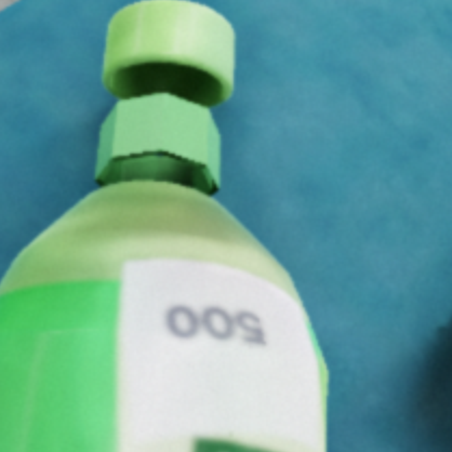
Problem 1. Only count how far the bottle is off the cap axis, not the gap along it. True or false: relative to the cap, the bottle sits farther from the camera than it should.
False
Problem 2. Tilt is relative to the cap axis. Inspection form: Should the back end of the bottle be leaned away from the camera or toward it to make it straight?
The back end should be leaned 15.3° away from the camera.
